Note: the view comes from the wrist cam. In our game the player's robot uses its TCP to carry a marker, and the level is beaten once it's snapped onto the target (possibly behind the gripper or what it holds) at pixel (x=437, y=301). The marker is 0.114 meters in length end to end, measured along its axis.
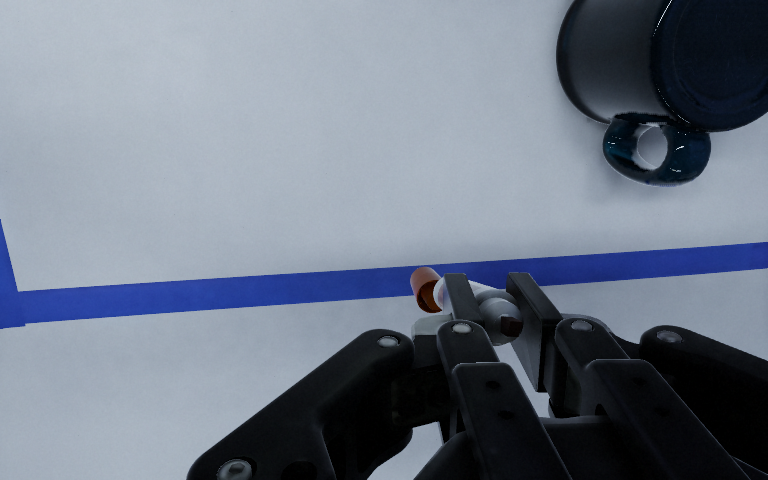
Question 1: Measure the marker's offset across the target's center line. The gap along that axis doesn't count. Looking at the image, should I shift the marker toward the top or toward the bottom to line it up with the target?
Shift it toward the bottom of the image.

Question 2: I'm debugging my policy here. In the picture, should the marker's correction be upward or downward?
Downward

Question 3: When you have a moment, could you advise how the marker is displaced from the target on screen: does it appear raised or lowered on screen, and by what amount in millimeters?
Raised, 5.9 mm

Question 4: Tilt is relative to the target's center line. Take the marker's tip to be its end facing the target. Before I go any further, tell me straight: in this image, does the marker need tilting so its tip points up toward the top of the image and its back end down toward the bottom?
Yes

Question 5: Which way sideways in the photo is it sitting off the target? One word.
right

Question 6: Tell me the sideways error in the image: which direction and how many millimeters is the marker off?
Right, 5.6 mm

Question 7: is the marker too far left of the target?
no

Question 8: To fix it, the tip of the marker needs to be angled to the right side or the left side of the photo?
It needs to be angled to the left side.

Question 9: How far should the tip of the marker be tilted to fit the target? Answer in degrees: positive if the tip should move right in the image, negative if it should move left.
-8°

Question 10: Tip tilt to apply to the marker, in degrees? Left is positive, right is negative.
+8°
